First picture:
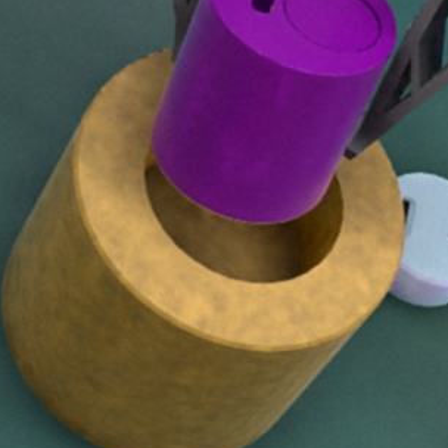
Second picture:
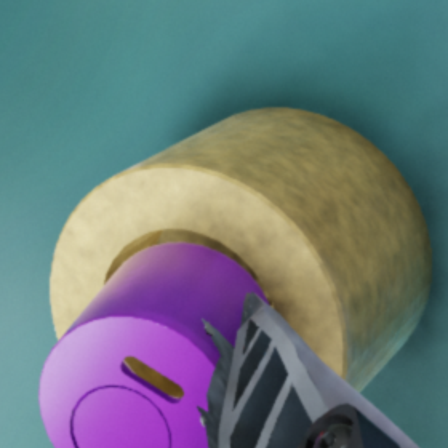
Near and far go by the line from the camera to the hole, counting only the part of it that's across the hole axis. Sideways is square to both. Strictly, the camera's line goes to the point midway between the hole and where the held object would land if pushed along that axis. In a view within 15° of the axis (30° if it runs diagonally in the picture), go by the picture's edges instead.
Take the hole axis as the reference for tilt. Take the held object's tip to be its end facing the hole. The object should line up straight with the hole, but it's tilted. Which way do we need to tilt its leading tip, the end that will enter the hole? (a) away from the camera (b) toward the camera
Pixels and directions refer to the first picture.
a
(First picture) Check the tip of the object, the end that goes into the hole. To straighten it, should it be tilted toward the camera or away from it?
Away from it
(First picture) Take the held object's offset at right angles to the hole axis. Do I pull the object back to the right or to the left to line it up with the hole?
right
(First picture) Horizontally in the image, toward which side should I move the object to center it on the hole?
The right.
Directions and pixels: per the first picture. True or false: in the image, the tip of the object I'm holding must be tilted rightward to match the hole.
False
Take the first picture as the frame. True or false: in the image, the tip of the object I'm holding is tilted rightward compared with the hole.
True
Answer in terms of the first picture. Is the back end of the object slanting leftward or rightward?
It slants leftward.
